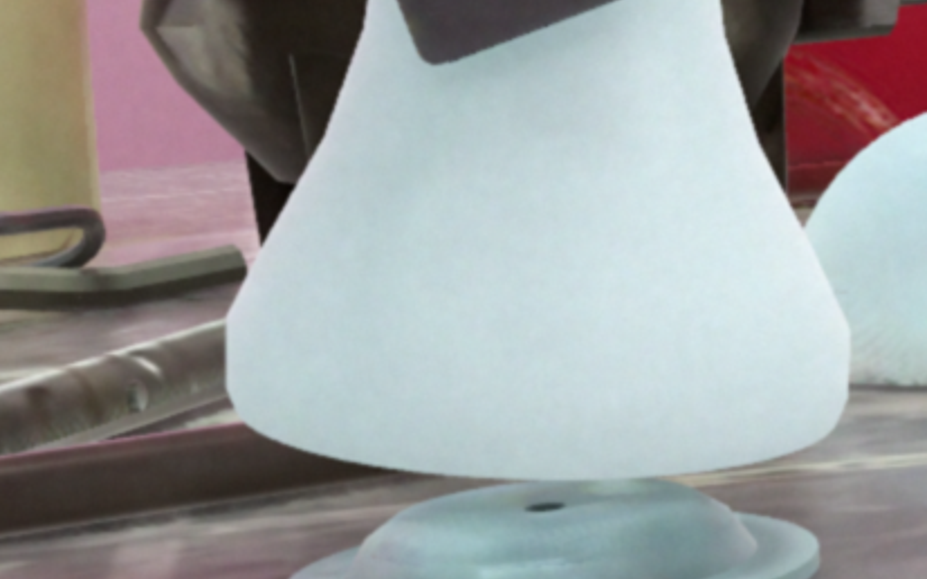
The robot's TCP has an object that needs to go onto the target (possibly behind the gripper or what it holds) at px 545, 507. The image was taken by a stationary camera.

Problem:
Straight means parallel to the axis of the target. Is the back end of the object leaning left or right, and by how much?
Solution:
Right, 6°
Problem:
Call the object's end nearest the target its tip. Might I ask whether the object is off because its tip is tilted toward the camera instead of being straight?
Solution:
No
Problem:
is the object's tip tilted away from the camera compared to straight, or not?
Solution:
yes
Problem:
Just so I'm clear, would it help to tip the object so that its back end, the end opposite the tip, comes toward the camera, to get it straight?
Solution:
No
